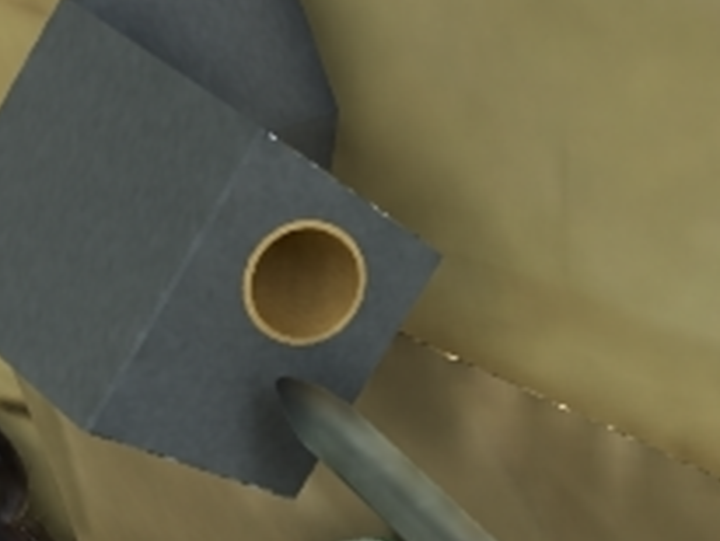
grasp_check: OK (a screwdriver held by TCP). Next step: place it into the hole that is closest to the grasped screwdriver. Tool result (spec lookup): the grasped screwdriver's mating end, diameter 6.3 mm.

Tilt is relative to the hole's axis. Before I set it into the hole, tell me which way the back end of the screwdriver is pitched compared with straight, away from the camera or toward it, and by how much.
Away from the camera by 8°
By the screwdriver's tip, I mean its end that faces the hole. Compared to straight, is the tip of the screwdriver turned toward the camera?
Yes
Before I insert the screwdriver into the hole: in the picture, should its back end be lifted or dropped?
Lifted
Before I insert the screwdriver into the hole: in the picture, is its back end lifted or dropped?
Dropped
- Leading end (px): (281, 381)
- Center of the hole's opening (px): (307, 284)
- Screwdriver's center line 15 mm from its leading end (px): (374, 469)
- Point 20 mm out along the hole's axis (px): (427, 371)
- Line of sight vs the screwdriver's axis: 50°
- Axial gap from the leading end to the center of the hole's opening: 4.7 mm
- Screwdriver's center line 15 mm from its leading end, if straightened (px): (370, 450)
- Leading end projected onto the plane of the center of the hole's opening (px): (255, 360)
